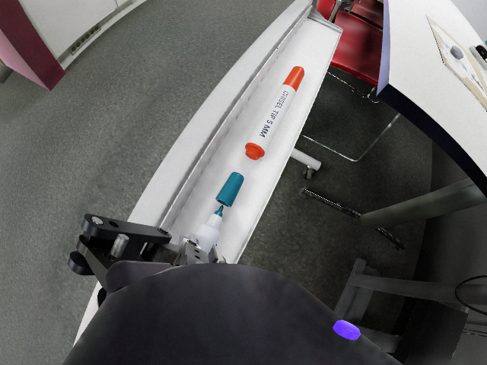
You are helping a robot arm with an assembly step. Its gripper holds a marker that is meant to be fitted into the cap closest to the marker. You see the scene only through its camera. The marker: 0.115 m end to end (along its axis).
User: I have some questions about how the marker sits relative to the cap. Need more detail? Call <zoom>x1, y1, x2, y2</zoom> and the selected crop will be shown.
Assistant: <zoom>170, 180, 270, 280</zoom>
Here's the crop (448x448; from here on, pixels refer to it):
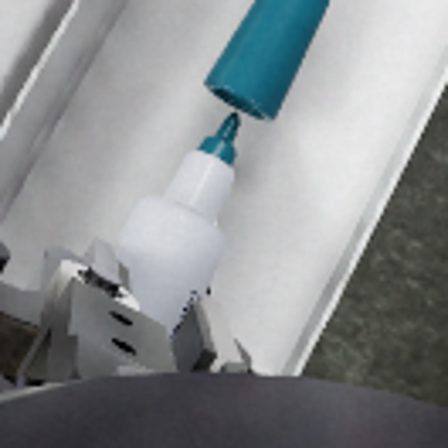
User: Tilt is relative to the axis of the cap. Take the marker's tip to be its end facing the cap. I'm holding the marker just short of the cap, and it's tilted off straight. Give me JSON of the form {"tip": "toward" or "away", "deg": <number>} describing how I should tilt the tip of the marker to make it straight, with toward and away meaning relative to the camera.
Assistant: {"tip": "toward", "deg": 14}
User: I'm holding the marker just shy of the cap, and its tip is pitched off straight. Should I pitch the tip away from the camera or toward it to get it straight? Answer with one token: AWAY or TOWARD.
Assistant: TOWARD
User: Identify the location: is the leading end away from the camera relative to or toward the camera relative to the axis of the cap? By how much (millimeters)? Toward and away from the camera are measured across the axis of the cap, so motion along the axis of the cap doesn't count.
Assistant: Can't tell exactly from this view: somewhere between 7.0 mm toward and 11.0 mm away. A closer look or another angle would help.
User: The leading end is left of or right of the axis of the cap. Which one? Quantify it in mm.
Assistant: Right, 0.7 mm
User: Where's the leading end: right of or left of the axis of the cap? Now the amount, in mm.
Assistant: Right, 0.7 mm
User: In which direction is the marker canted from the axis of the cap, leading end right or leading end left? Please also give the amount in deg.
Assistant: Left, 2°
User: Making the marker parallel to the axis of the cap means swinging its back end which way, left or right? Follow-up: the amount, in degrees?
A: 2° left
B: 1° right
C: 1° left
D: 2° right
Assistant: A
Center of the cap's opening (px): (237, 103)
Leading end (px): (237, 111)
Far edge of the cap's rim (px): (235, 107)
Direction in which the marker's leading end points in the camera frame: [0.37, -0.78, 0.50]
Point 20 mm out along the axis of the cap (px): (189, 193)
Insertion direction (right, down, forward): [0.45, -0.85, 0.28]
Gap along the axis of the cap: 1.2 mm
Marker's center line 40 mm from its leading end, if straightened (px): (140, 292)
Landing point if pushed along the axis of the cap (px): (240, 105)
